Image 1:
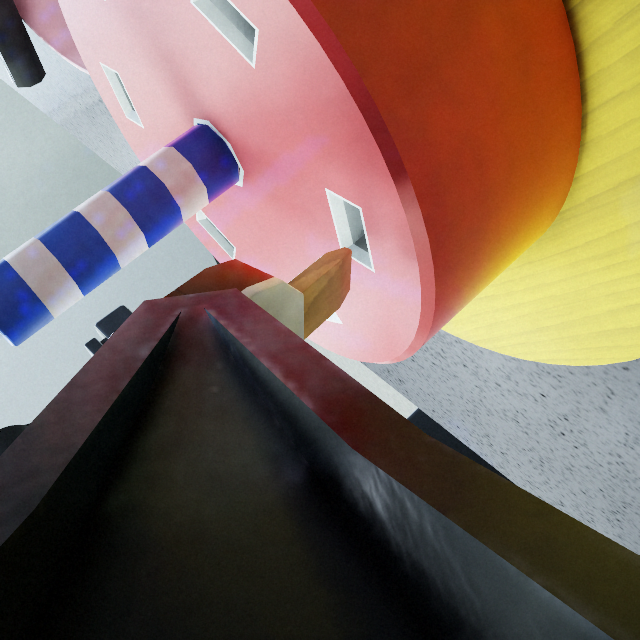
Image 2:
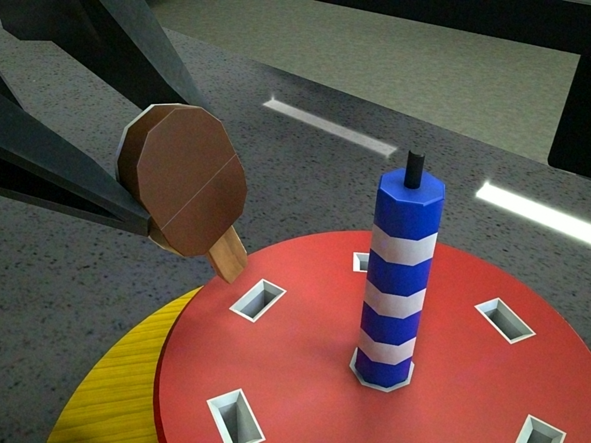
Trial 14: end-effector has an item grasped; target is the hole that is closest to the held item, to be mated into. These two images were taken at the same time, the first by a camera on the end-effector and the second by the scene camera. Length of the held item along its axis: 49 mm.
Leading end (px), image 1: x=347, y=268
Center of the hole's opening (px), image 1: x=350, y=231
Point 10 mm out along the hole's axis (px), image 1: x=304, y=269
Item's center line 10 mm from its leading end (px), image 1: x=307, y=302
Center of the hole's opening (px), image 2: x=258, y=299
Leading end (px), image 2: x=237, y=273
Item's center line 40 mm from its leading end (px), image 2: x=168, y=151
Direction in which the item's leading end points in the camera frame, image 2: [0.31, 0.70, 0.64]
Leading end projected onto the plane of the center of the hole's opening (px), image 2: x=238, y=291
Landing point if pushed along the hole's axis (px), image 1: x=376, y=243

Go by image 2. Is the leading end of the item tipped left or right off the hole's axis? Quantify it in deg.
Right, 20°

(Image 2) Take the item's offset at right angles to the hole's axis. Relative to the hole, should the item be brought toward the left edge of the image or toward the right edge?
It should be brought toward the right edge.

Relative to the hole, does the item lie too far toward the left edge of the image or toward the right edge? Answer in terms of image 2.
It lies too far toward the left edge.

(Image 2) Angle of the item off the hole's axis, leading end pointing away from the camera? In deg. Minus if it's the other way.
4

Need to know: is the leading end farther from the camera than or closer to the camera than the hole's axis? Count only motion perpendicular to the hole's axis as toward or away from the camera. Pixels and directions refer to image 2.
Farther

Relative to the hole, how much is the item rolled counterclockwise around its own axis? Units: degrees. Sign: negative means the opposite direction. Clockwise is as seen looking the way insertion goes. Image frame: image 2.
-3

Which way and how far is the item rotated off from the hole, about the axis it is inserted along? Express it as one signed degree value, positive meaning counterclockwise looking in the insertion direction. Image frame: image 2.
-3°

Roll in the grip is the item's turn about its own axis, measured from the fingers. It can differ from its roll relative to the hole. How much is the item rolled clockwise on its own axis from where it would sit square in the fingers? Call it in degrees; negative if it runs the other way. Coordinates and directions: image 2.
2
